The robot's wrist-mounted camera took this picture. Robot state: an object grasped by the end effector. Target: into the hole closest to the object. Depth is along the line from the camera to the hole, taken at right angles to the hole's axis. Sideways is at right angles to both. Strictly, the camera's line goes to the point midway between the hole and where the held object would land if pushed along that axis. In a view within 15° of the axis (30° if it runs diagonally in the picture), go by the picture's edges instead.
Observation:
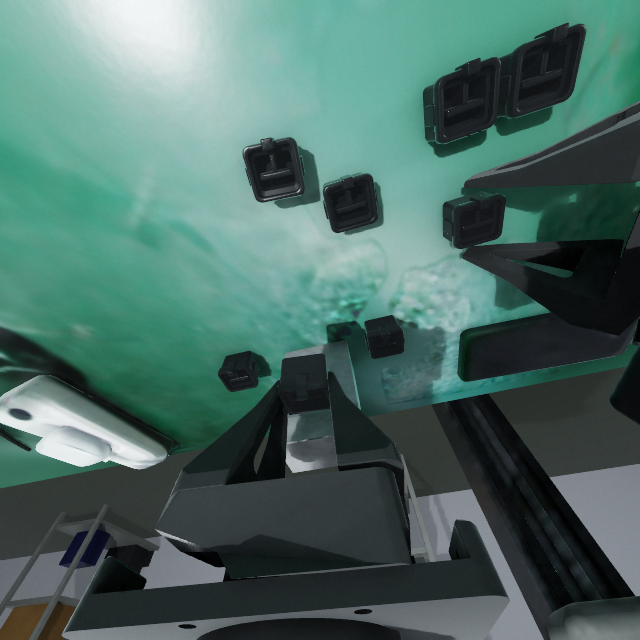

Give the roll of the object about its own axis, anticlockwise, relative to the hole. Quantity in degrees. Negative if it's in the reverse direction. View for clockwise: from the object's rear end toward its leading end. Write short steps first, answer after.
Across its leading end, its midline runs from (290, 396) to (332, 392)
Matched to the hole, that would run from (290, 397) to (332, 391)
So it's rolled about 2° clockwise
=> -2
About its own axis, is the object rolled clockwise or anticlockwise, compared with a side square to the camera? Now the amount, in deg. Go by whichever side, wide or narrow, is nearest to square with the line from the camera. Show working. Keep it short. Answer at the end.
Across its leading end, its midline runs from (290, 396) to (332, 392)
Square to the camera, that would run from (291, 403) to (331, 385)
So it's rolled about 21° clockwise
=> Clockwise, 21°
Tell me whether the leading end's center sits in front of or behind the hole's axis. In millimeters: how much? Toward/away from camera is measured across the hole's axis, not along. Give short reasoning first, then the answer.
Leading end at (311, 394), hole at (308, 398)
Gap along the axis ≈ 26.5 mm
Pushed straight in, it lands at (321, 417)
Its miss has a component of 23.2 px toward the viewer
Scale that way ≈ 1.1 px/mm
Offset = 23.2 / 1.1 = 21.1 mm
=> In front, 21.1 mm
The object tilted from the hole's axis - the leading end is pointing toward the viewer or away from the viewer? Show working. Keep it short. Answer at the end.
Leading end at (311, 394)
20 mm back along its center line: (305, 379)
If it were straight, that would be at (303, 373)
The difference has a component of 5.2 px toward the viewer
At about 1.19 px/mm, that's 5.2 / 1.19 = 4.4 mm
Its rear end leans asin(4.4 / 20) = 13° that way, so its leading end points away from the viewer
=> Away
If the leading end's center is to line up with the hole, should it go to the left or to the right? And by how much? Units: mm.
Left, 3.1 mm
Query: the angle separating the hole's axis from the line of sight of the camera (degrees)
41°
